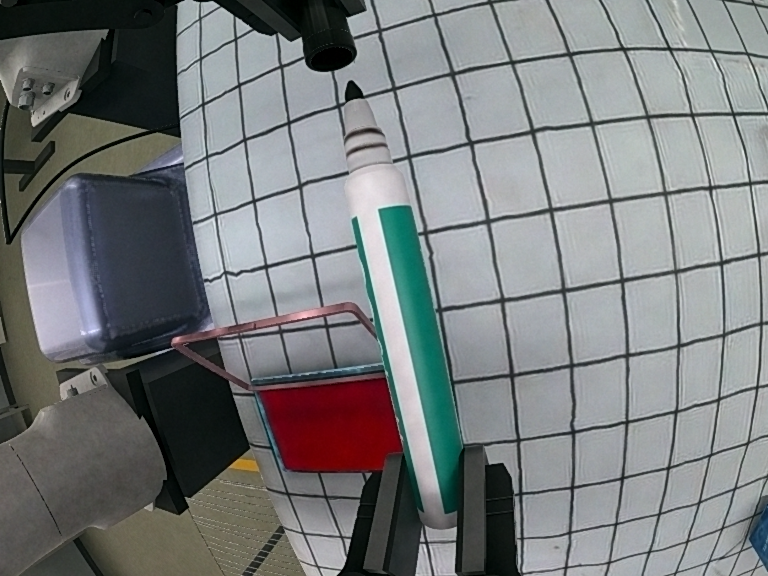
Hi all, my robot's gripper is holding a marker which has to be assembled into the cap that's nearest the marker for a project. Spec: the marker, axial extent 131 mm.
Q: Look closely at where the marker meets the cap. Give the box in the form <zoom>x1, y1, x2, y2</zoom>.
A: <zoom>240, 10, 440, 210</zoom>
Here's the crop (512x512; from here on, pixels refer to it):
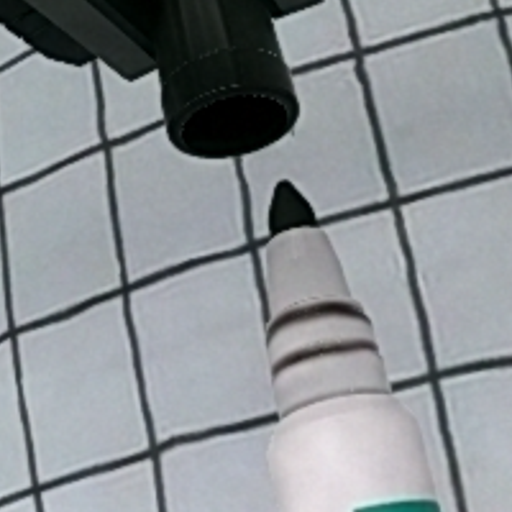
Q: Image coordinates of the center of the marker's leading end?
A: (282, 182)
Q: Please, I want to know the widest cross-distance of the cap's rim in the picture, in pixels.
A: 107 px
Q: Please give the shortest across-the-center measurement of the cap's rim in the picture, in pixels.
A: 54 px
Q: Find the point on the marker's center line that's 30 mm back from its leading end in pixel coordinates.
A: (339, 423)
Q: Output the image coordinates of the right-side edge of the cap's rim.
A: (287, 113)
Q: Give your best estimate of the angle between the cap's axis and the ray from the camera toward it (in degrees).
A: 57°
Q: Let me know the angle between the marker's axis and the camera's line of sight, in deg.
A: 59°
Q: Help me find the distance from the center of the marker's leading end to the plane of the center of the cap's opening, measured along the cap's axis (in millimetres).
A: 11.4 mm
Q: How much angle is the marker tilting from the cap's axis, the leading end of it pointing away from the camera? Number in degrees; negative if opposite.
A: 2
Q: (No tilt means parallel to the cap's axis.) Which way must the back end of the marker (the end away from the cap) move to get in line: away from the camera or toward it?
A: Away from the camera
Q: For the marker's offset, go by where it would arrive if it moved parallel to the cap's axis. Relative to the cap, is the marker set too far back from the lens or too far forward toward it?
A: Too far forward toward the lens, 3.3 mm.
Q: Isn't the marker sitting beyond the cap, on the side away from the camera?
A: No
